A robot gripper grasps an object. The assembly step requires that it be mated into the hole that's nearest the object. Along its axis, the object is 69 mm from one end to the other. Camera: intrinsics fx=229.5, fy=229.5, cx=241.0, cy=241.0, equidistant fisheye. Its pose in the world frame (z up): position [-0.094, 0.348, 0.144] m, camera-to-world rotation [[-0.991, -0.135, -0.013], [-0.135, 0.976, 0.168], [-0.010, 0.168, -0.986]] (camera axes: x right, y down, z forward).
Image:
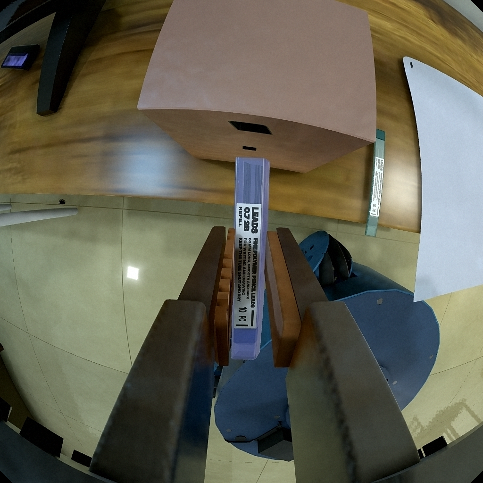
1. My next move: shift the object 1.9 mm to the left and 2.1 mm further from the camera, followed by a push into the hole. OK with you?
Not yet. Swing the object's rear end 6 degrees to the left, pivoting on its leading end. Then make that move, and slide it straight in.
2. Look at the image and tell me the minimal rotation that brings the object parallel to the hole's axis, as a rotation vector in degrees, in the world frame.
[-1, 0, -6]
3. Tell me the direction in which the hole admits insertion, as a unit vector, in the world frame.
[0.00, -1.00, 0.00]
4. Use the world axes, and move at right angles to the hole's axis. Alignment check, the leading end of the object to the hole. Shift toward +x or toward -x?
+x
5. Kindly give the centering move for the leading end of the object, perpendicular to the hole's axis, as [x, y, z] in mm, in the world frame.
[1.9, 0.0, -2.1]
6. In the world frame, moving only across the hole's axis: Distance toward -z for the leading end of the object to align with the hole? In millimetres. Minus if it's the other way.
2.1
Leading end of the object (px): (253, 159)
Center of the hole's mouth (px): (251, 127)
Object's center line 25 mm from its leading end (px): (250, 239)
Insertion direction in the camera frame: [0.13, -0.98, -0.17]
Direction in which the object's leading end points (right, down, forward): [0.03, -0.99, -0.16]
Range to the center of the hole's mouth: 7.7 cm
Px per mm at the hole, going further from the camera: 1.0
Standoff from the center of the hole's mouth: 10.8 mm
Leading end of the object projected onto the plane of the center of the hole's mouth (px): (257, 126)
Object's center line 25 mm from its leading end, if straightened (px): (242, 238)
